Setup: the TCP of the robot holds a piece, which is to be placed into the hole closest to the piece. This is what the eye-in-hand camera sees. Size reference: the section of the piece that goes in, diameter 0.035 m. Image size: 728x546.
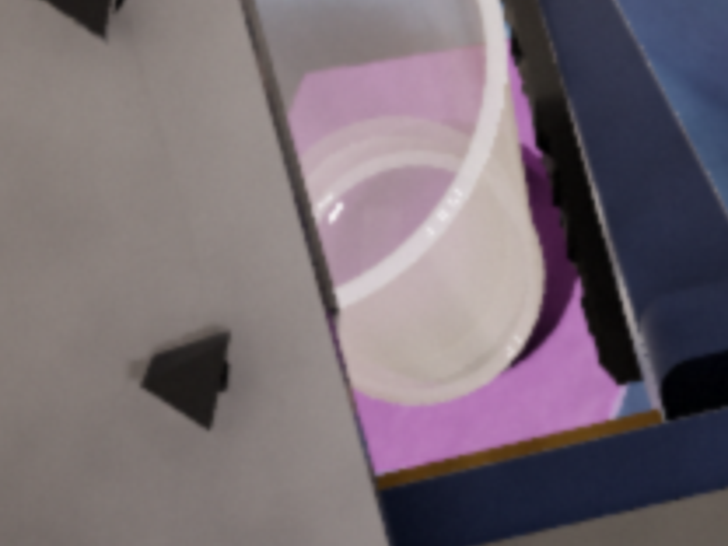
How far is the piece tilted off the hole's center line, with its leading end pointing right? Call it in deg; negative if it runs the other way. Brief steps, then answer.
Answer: Leading end at [416, 276]
50 mm back along its center line: [350, 197]
If it were straight, that would be at [369, 229]
The difference has a component of 18.1 px left
At about 9.02 px/mm, that's 18.1 / 9.02 = 2.0 mm
Its rear end leans asin(2.0 / 50) = 2° that way, so its leading end points right
So: 2
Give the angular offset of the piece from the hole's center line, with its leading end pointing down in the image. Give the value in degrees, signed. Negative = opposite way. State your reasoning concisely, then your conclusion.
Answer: Leading end at [416, 276]
50 mm back along its center line: [350, 197]
If it were straight, that would be at [369, 229]
The difference has a component of 33.2 px up in the image
At about 9.04 px/mm, that's 33.2 / 9.04 = 3.7 mm
Its rear end leans asin(3.7 / 50) = 4° that way, so its leading end points down in the image
So: 4
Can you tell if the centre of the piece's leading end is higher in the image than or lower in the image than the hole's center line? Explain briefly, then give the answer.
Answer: Leading end at [416, 276], hole at [445, 249]
Gap along the axis ≈ 3.9 mm
Pushed straight in, it lands at [419, 279]
Its miss has a component of 29.4 px down in the image
Scale that way ≈ 7.41 px/mm
Offset = 29.4 / 7.41 = 4.0 mm
So: lower
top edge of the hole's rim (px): [441, 120]
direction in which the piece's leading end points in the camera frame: [0.25, 0.31, 0.92]
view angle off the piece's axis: 13 degrees
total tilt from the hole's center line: 5 degrees
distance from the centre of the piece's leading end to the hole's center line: 5.4 mm
